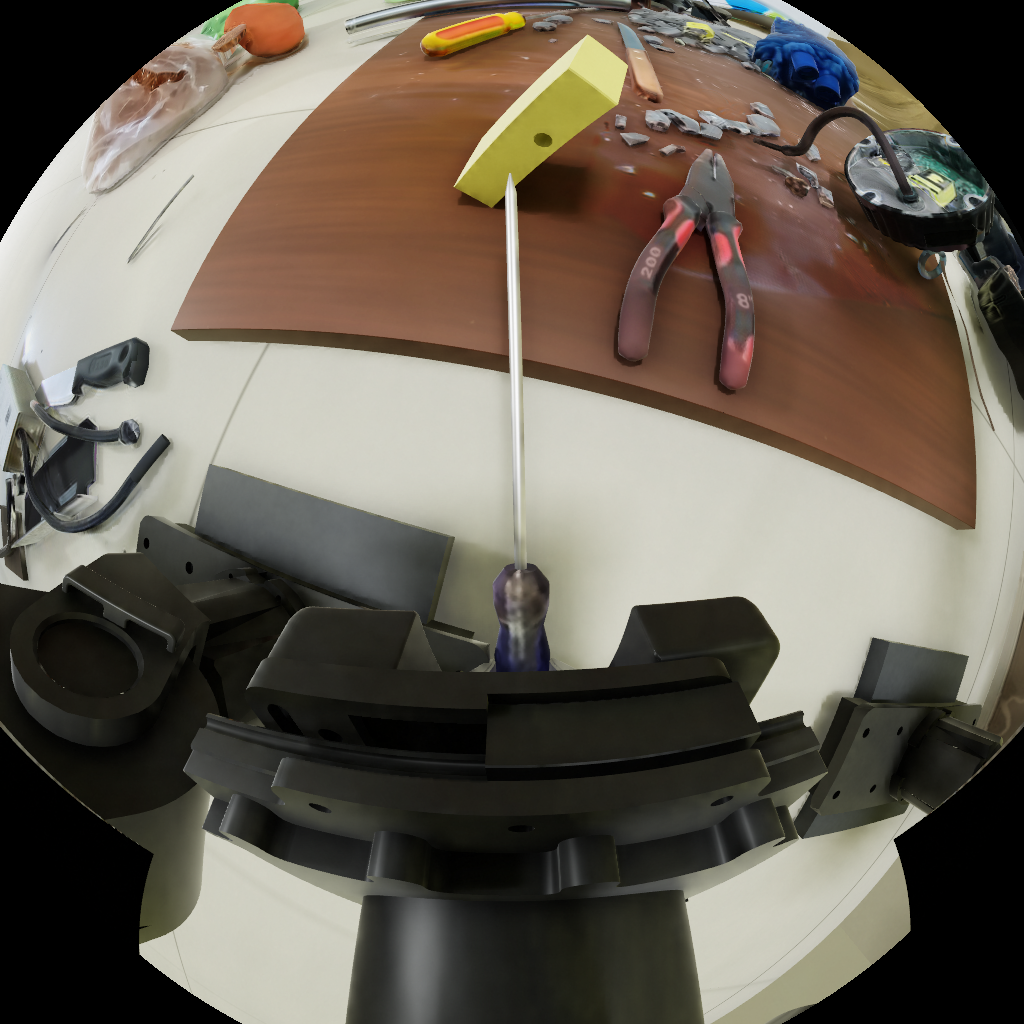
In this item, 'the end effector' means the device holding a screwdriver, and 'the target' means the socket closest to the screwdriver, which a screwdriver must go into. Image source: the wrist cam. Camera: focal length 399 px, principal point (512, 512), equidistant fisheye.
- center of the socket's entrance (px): (543, 140)
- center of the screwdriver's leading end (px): (510, 173)
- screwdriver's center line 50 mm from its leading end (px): (513, 281)
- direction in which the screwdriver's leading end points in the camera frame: [-0.03, -0.98, -0.19]
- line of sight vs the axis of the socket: 35°
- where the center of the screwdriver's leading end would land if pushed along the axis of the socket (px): (529, 135)
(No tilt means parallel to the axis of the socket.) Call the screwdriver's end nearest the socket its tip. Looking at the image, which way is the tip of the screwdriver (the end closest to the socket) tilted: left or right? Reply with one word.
left
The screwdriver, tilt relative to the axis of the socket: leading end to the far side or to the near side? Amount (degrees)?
near side, 9°
